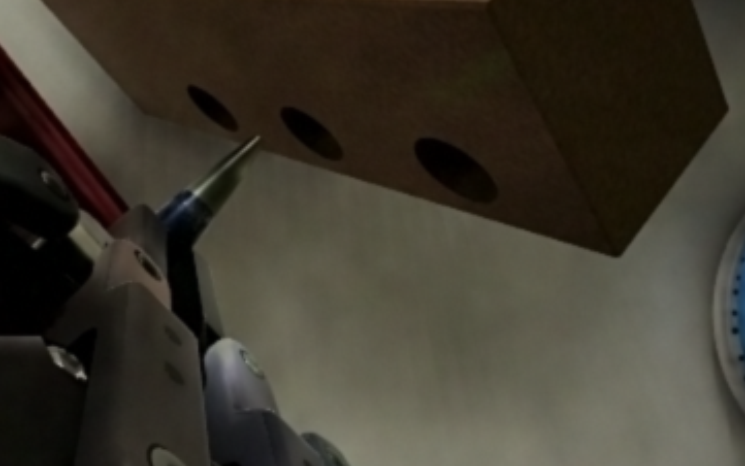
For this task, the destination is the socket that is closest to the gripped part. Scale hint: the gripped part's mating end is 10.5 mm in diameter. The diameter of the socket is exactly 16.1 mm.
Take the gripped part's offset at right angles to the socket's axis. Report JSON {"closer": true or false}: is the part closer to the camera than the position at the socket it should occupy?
{"closer": false}
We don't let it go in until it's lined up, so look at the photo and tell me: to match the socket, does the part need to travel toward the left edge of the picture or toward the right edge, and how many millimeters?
Toward the right edge, 7 mm
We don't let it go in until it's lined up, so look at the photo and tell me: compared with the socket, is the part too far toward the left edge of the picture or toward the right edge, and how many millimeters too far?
Toward the left edge, 7 mm
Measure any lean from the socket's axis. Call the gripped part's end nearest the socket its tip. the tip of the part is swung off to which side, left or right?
right
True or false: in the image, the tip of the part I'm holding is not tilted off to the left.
True
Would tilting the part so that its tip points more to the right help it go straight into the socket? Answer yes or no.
no
